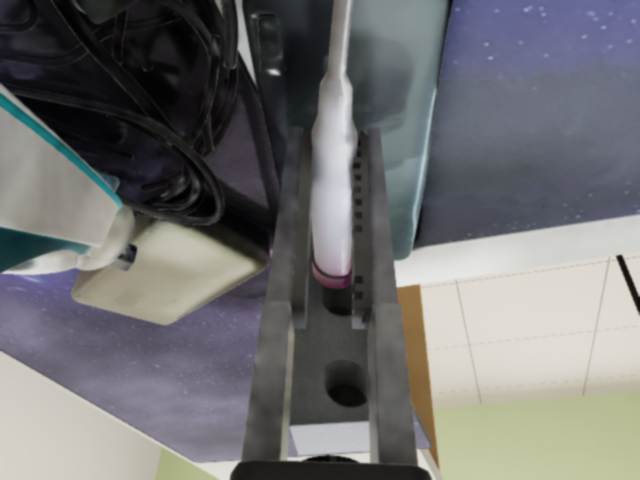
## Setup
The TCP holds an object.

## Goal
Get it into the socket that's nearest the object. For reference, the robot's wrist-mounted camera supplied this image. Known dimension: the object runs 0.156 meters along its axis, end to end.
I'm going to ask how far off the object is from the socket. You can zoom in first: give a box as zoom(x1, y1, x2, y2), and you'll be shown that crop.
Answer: zoom(210, 160, 420, 370)
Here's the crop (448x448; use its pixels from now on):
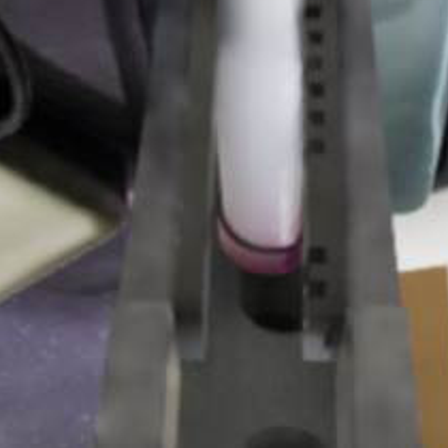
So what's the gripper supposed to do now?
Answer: Tilt the object's rear end 4° left, pivoting on its leading end. Move the object 2 mm right and 2 mm toward the camera. Then push it straight in.
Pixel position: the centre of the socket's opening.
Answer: (278, 291)
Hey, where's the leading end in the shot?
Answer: (261, 238)
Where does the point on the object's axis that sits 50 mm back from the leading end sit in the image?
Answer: (269, 21)
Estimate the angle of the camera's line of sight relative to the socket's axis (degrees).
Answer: 32°
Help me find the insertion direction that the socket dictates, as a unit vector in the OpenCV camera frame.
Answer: [0.06, 0.62, 0.78]
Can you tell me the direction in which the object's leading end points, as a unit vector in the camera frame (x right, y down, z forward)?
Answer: [0.00, 0.63, 0.77]
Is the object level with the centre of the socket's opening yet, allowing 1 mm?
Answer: No
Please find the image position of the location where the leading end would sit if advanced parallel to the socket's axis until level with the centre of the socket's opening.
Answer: (265, 283)
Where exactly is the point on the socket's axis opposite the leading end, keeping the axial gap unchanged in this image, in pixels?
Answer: (275, 246)
